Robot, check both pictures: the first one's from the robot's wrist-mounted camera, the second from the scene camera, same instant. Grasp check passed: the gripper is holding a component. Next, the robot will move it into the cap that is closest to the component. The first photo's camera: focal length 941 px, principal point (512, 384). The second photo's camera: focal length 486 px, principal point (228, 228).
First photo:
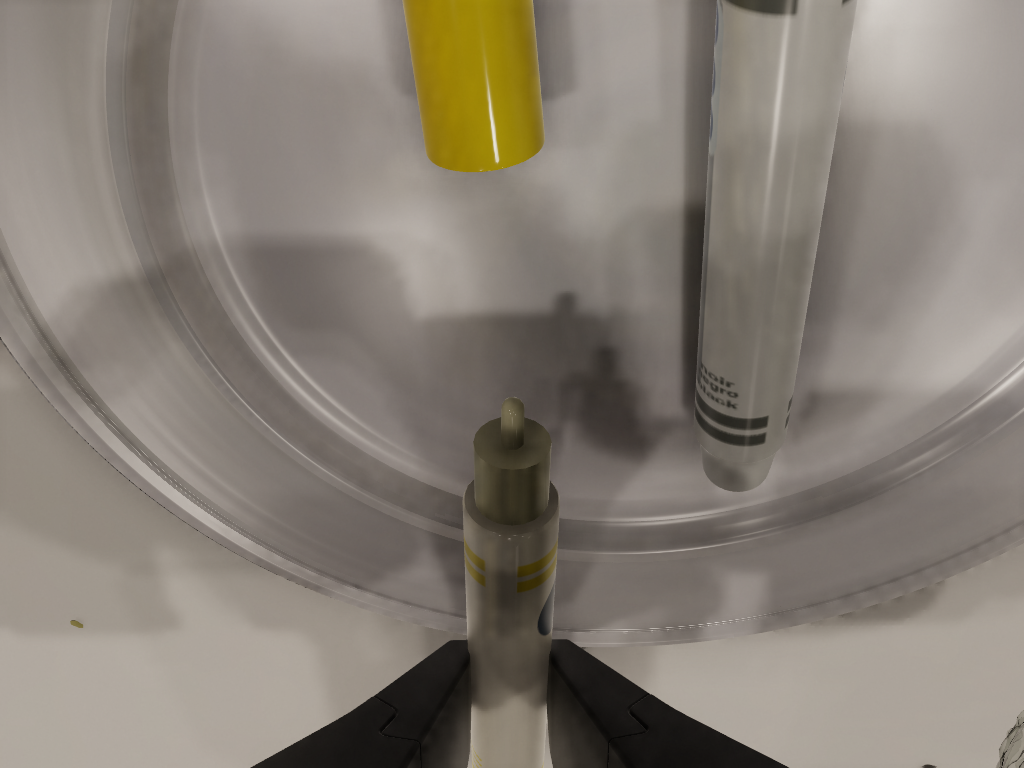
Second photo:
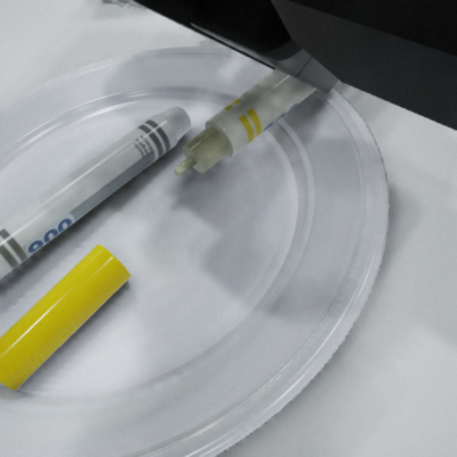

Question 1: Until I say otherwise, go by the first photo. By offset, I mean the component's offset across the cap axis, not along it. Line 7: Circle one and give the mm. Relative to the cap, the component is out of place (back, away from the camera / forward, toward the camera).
Forward, toward the camera, 9.5 mm
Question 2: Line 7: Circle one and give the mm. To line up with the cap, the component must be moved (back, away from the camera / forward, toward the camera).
Back, away from the camera, 9.5 mm
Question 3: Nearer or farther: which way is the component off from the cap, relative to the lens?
Nearer
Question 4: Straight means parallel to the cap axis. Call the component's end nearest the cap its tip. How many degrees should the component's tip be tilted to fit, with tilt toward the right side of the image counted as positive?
-6°
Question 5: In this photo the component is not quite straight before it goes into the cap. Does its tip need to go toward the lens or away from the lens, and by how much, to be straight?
Away from the lens, 2°
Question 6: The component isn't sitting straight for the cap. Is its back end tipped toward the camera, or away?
Away
